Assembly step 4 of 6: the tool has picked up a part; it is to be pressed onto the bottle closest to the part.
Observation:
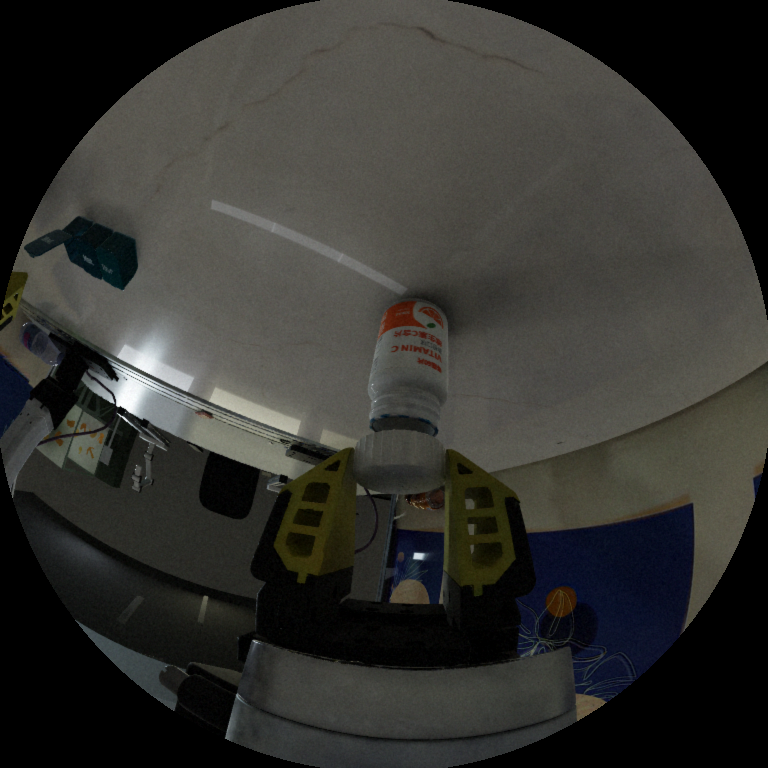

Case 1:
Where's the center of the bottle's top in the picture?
(403, 430)

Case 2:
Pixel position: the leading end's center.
(400, 451)

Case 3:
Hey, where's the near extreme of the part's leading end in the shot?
(402, 428)

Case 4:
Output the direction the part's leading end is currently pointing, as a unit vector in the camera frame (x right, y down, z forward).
[0.06, -0.76, 0.64]

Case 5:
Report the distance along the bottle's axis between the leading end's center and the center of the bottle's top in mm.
13.0 mm

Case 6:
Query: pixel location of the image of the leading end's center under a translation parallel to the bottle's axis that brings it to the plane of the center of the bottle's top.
(403, 426)

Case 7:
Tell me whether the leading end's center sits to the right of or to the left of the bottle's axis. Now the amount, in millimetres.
0.4 mm left

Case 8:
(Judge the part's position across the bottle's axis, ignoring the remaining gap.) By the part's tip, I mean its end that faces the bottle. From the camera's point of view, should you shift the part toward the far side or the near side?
The far side

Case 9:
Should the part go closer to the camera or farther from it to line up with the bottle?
Farther

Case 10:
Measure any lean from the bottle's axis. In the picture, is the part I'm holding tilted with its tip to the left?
Yes

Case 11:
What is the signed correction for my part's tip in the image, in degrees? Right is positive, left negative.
5°

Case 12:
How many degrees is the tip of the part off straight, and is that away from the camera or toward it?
9°, away from the camera

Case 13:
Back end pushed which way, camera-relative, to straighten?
Away from the camera.
